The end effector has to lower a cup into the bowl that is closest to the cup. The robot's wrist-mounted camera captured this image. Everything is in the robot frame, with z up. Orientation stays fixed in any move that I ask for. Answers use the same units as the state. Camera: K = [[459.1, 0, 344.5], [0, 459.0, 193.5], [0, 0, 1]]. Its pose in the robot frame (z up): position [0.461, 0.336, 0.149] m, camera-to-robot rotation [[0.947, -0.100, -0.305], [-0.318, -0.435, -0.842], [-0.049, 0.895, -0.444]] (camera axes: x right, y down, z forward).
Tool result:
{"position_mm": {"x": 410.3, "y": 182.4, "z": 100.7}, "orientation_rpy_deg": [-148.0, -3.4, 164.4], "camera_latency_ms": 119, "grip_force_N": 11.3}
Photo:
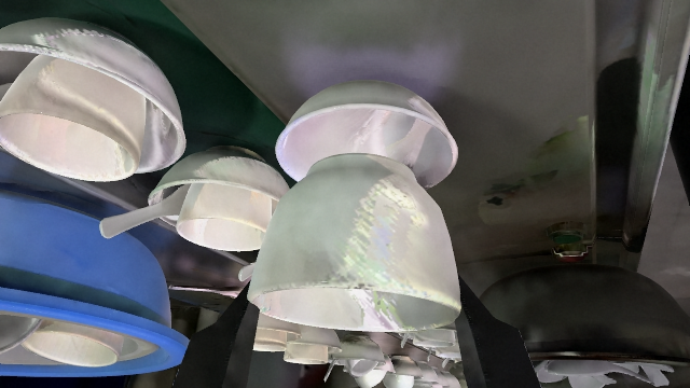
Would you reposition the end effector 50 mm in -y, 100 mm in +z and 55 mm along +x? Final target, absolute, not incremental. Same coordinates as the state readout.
{"x": 465.3, "y": 132.4, "z": 200.7}
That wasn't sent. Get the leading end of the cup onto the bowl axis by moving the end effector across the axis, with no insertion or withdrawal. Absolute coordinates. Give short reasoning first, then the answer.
Now at {"x": 410.3, "y": 182.4, "z": 100.7}
Move by {"x": -10.6, "y": -39.2, "z": 0.0}
x: 410.3 - 10.6 = 399.7
y: 182.4 - 39.2 = 143.2
z: 100.7 + 0.0 = 100.7
Final answer: {"x": 399.7, "y": 143.2, "z": 100.7}
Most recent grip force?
11.3 N
